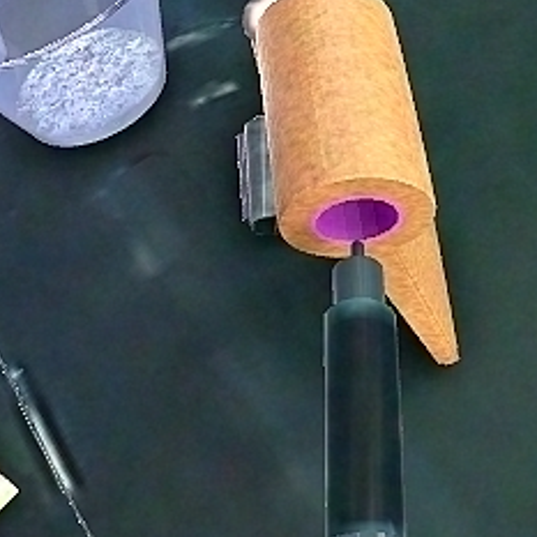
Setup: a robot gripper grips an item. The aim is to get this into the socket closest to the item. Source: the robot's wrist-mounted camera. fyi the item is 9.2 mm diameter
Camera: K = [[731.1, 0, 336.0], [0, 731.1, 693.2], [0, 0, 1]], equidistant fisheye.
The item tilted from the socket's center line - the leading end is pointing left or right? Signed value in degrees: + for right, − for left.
5
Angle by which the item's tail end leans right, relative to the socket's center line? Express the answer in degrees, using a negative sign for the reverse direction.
-5
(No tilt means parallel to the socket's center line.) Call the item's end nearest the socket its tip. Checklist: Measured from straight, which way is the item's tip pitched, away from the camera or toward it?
The tip is pitched 12° away from the camera.
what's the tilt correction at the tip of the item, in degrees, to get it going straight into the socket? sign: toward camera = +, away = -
+12°
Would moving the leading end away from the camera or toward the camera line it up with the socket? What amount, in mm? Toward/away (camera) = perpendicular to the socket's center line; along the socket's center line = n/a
away, 0.1 mm
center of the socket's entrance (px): (357, 220)
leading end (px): (357, 241)
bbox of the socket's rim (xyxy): [316, 198, 399, 240]
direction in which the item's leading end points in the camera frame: [-0.01, -0.99, 0.12]
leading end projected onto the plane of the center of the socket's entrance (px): (353, 220)
